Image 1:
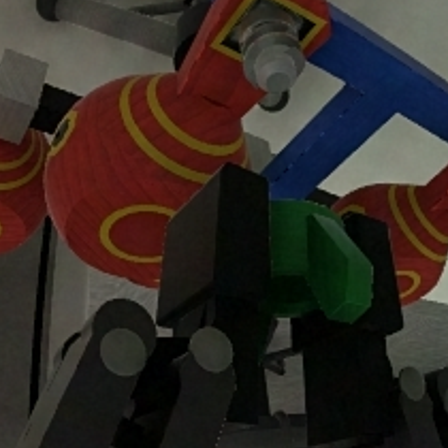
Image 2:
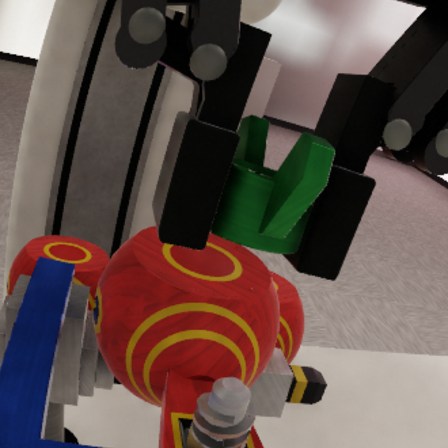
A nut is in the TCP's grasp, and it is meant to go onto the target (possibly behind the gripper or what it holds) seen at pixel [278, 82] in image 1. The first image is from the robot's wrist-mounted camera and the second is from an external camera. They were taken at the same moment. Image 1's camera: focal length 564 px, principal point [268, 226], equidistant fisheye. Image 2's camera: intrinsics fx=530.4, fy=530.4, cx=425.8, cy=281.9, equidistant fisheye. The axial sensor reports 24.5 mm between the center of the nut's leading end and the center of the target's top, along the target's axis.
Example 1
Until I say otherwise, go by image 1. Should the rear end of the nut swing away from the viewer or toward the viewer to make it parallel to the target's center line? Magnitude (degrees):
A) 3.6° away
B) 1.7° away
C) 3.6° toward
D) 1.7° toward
C

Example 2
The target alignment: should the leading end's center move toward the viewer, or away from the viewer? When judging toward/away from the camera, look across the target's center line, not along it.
Toward

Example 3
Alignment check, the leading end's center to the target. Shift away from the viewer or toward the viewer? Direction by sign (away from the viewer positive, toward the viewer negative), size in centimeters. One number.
-0.73

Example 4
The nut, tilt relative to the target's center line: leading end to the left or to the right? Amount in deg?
Right, 7.1°

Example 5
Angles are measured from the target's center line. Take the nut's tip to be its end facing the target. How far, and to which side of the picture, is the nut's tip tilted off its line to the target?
7.1° to the right
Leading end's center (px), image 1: [284, 229]
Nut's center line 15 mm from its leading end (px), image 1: [287, 322]
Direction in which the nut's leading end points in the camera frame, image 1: [-0.01, -0.87, 0.50]
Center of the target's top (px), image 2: [233, 384]
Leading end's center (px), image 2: [246, 235]
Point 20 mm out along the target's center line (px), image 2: [262, 283]
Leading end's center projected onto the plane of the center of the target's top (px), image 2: [213, 357]
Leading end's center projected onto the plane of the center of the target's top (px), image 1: [265, 116]

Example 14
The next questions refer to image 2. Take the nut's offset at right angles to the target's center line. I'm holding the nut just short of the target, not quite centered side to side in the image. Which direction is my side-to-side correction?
Rightward.

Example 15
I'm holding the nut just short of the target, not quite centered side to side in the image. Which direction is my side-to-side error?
Leftward.

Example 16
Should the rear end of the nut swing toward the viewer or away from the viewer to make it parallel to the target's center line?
Toward

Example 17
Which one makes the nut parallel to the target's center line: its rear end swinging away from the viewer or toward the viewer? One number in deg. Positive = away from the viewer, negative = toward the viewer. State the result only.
-7.9
